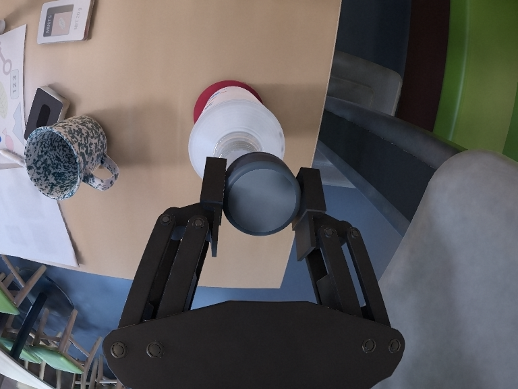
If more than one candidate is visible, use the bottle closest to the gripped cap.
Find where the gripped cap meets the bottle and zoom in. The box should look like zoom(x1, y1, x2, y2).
zoom(180, 130, 310, 260)
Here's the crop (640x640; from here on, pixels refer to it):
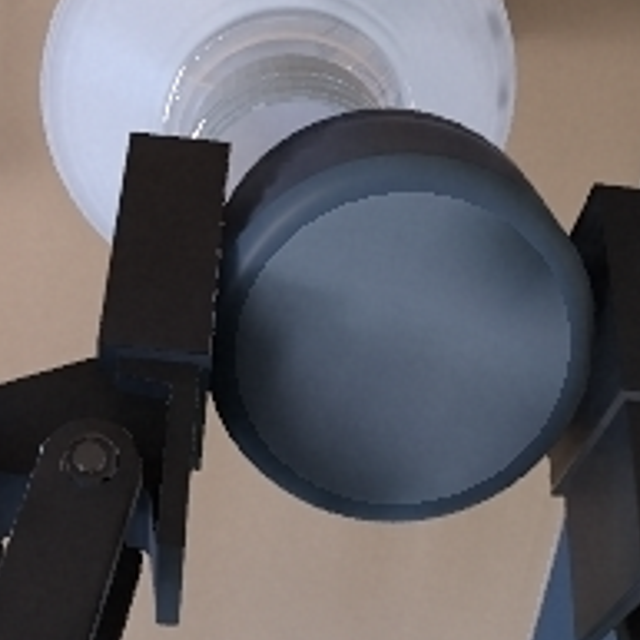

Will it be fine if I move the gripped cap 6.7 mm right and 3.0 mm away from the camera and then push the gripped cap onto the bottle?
No. That move goes the wrong way. Swing the gripped cap's back end 7° away from the camera, pivoting on its leading end. Move the gripped cap 6.7 mm left and 3.0 mm away from the camera. Then slide it straight on.
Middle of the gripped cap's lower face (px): (382, 278)
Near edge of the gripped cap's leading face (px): (350, 109)
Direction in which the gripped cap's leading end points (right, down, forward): [-0.10, -0.36, 0.93]
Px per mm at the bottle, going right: 9.1
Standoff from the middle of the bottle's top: 28.9 mm
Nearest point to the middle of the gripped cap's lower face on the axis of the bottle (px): (314, 323)
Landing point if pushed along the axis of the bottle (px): (351, 161)
